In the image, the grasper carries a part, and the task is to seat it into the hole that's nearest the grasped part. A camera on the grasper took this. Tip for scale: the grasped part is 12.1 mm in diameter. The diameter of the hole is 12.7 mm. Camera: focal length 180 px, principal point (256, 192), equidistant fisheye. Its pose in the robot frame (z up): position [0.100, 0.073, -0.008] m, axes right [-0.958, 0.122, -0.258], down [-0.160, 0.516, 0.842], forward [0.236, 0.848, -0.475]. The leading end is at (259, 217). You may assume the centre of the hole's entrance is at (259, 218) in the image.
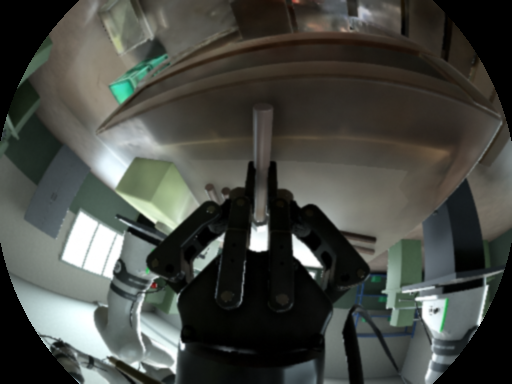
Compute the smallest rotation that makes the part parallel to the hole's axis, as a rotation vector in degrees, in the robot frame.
[-10, 1, -2]
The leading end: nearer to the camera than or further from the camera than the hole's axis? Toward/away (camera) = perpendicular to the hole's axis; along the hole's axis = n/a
nearer
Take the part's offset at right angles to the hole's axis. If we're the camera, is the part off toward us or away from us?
toward us
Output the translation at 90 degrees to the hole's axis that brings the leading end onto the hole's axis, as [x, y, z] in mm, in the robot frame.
[1.1, -0.1, -3.5]
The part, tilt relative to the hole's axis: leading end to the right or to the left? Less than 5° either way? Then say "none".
none
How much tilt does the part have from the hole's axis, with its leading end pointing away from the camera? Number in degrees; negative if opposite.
-10
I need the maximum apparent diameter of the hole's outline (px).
11 px
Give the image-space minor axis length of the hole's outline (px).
10 px
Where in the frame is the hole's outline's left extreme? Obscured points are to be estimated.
(254, 218)
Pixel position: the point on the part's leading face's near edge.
(259, 222)
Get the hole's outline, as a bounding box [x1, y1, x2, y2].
[254, 213, 265, 223]
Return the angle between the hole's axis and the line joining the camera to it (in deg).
21°
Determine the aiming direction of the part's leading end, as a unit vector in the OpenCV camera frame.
[0.00, 0.64, 0.77]
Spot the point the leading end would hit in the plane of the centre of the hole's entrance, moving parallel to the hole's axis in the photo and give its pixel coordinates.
(259, 221)
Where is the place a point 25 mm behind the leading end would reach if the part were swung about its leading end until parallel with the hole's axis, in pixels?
(259, 208)
